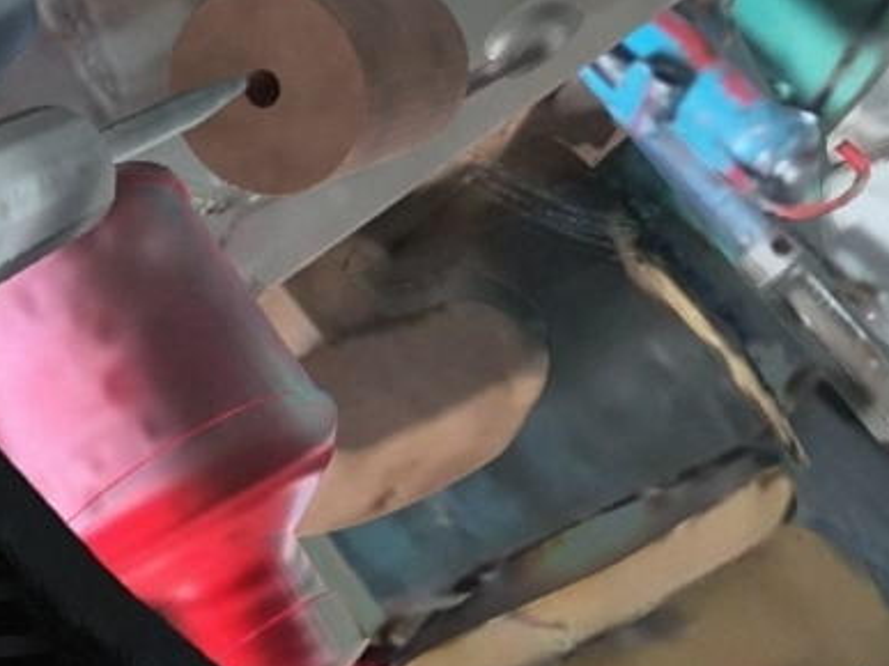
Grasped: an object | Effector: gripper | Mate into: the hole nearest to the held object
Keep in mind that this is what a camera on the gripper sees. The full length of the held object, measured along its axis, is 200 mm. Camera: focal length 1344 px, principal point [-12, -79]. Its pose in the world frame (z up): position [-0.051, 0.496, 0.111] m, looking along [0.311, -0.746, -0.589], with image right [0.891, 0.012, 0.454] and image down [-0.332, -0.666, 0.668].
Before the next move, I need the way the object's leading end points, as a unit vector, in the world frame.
[0.76, -0.58, -0.31]

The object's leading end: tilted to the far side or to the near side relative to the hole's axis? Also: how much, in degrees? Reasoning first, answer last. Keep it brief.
If it were straight, the object would be seen about 27° from end-on
It's seen about 24° from end-on
Its rear end leans 27 - 24 = 3° to the near side, so its leading end points to the far side
=> 3° to the far side

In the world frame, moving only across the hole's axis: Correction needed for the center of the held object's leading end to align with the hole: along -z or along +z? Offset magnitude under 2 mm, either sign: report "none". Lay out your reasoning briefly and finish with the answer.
Move toward the bottom of the picture ≈ 1.8 mm, along [-0.18, -0.52, 0.84]
Move to the far side ≈ -3.4 mm, along [-0.59, -0.62, -0.51]
z: 1.8 × 0.84 + -3.4 × -0.51 = 3.2 mm
=> +z

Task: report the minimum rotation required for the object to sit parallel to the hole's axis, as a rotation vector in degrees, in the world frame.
[-4, -5, 1]

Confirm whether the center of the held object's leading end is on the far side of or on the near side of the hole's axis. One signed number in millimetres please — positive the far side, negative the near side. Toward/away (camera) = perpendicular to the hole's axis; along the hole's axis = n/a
+3.4

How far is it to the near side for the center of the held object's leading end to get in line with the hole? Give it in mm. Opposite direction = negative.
+3.4

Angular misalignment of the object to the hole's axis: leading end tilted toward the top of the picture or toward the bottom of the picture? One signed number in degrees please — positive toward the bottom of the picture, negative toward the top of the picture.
-5

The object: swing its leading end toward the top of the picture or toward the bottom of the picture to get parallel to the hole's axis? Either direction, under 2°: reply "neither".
down
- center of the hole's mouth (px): [262, 88]
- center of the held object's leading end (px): [239, 83]
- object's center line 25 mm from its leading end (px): [187, 108]
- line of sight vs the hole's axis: 26°
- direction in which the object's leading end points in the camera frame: [0.53, -0.07, 0.85]
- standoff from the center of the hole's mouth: 1.9 mm
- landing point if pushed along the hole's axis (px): [244, 82]
